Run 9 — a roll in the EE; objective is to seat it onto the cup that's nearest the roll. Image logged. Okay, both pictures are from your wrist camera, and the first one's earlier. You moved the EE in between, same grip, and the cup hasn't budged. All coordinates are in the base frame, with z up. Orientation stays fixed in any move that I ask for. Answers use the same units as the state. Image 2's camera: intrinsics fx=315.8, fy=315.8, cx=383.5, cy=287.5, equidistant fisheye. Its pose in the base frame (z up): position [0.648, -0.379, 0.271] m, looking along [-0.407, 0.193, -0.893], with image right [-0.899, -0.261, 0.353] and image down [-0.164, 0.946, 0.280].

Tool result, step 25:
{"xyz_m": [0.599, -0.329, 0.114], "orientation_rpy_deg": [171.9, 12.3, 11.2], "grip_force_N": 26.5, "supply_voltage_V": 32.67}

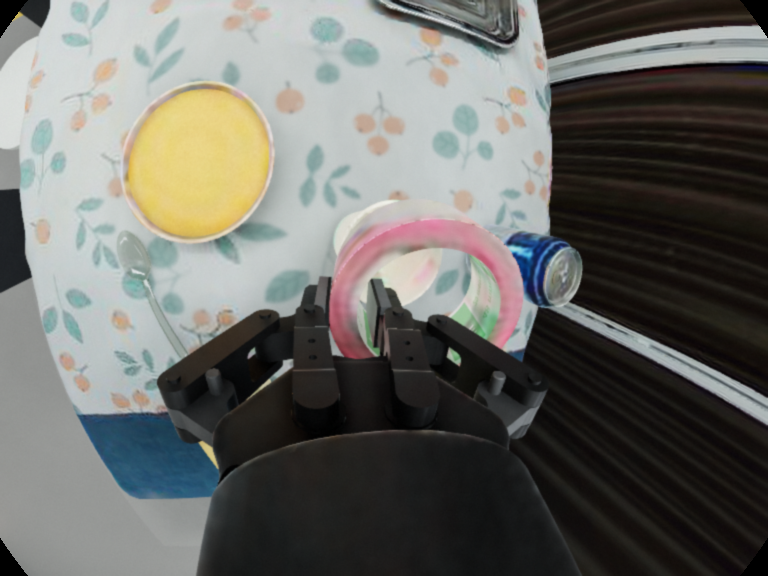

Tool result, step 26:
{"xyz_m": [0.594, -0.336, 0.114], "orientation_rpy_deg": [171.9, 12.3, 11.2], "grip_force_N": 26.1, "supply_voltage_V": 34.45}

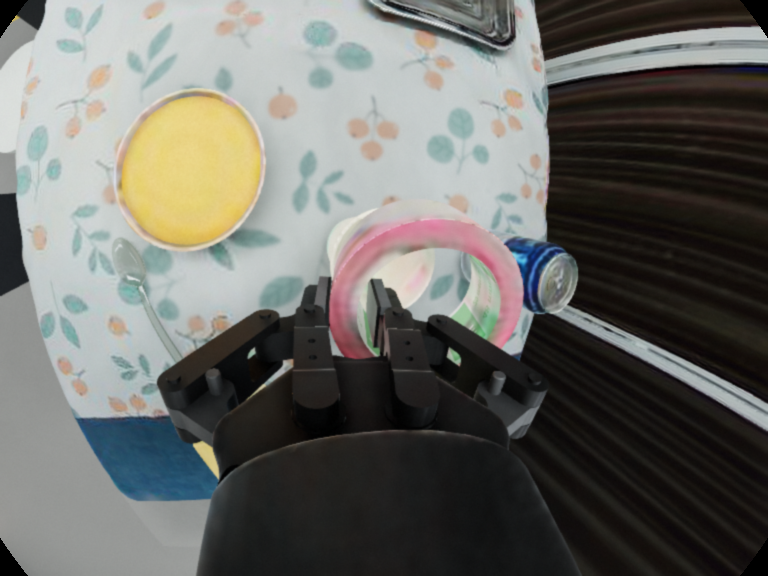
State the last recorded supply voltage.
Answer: 34.45 V
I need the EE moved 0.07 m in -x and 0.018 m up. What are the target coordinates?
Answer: [0.524, -0.336, 0.132]
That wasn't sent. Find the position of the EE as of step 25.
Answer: [0.599, -0.329, 0.114]
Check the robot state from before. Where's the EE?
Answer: [0.594, -0.336, 0.114]
